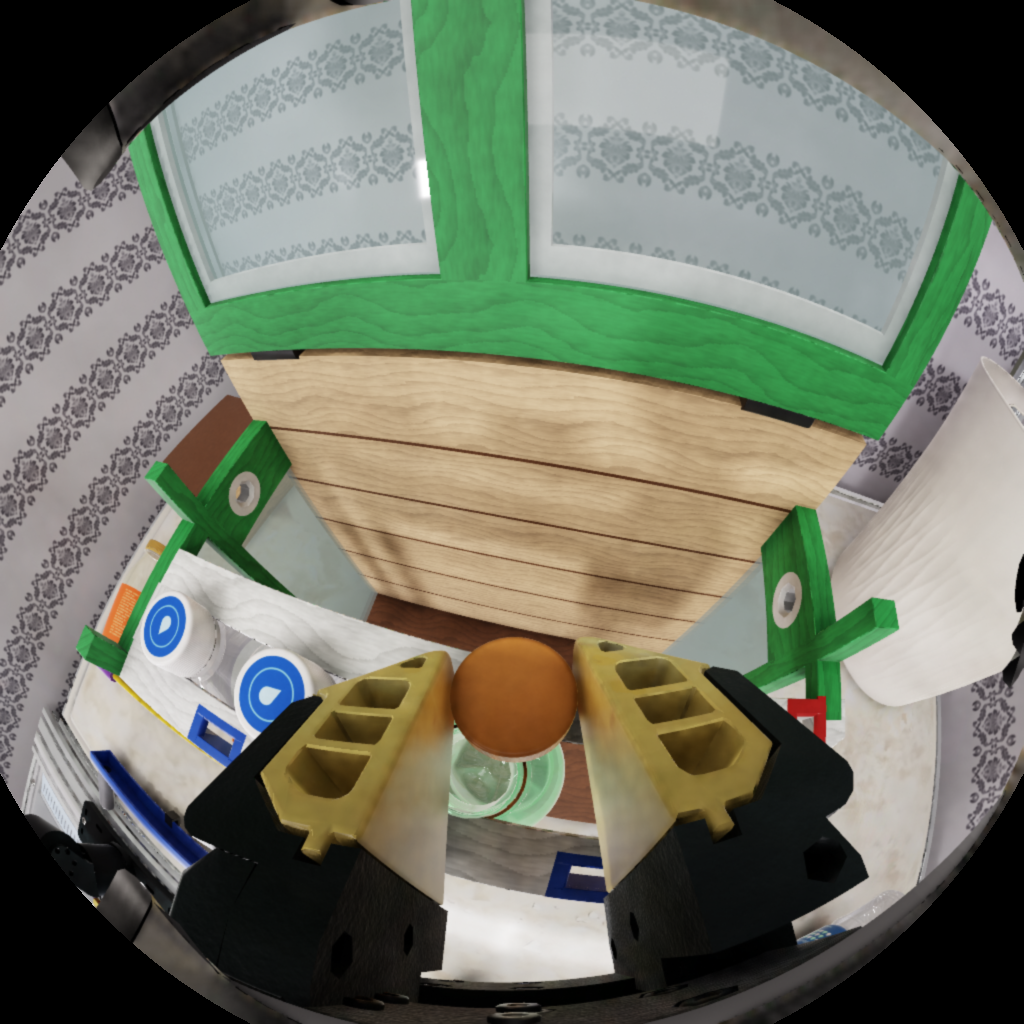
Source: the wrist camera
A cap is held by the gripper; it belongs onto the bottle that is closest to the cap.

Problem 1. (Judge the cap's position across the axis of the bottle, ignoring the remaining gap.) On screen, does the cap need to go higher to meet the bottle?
No
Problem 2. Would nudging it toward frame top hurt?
Yes
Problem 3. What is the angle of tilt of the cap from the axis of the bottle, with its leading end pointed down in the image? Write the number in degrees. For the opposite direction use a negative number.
5
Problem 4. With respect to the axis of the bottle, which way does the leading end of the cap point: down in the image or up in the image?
down
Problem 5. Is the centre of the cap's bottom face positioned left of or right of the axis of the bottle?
right
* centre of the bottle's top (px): (467, 772)
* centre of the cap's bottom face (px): (514, 705)
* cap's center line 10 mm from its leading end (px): (513, 696)
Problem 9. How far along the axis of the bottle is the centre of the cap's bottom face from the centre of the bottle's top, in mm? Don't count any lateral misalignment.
Hard to tell when looking along the axis: probably 1 to 12 mm. A look from the side would settle it.
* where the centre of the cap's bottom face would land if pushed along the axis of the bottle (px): (514, 706)
